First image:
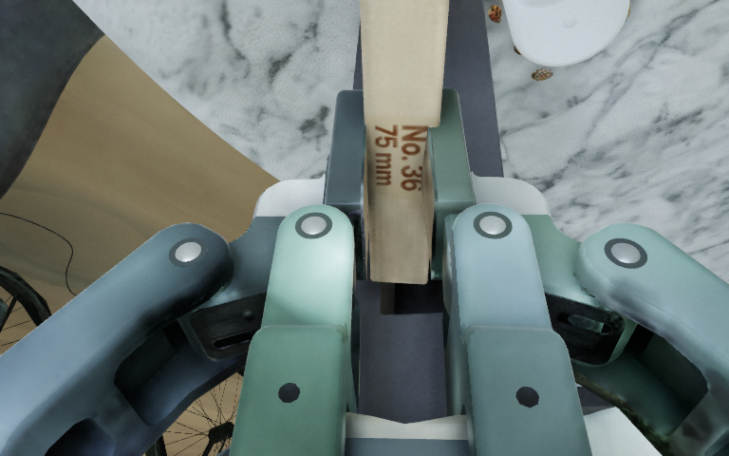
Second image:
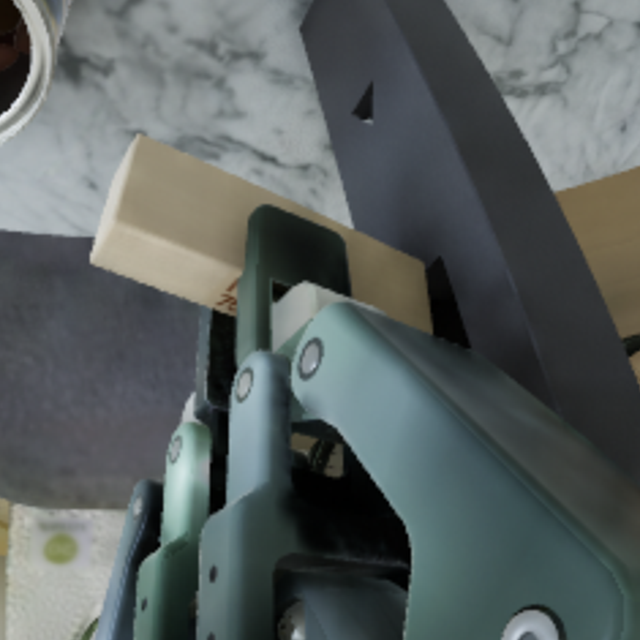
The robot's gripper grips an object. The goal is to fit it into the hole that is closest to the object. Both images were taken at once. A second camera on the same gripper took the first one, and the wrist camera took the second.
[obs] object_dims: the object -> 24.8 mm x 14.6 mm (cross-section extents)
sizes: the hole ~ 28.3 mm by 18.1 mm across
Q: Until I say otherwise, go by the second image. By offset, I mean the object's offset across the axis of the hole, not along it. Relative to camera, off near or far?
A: Far

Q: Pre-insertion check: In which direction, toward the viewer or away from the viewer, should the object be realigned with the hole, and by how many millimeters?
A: Toward the viewer, 4.3 mm

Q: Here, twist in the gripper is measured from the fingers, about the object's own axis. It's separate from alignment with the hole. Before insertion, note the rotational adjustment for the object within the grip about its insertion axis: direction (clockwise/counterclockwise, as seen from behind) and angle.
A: Counterclockwise, 4°

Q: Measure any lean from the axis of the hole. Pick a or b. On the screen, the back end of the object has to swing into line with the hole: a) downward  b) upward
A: a

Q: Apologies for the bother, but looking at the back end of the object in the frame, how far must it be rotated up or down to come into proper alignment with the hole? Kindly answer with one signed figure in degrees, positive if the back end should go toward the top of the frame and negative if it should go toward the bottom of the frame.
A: -13°

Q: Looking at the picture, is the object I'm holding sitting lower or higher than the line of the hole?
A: higher

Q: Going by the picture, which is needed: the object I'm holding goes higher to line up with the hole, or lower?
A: lower

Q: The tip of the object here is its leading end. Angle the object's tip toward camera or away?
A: toward

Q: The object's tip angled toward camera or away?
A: away

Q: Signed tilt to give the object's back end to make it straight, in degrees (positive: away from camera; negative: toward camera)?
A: +2°
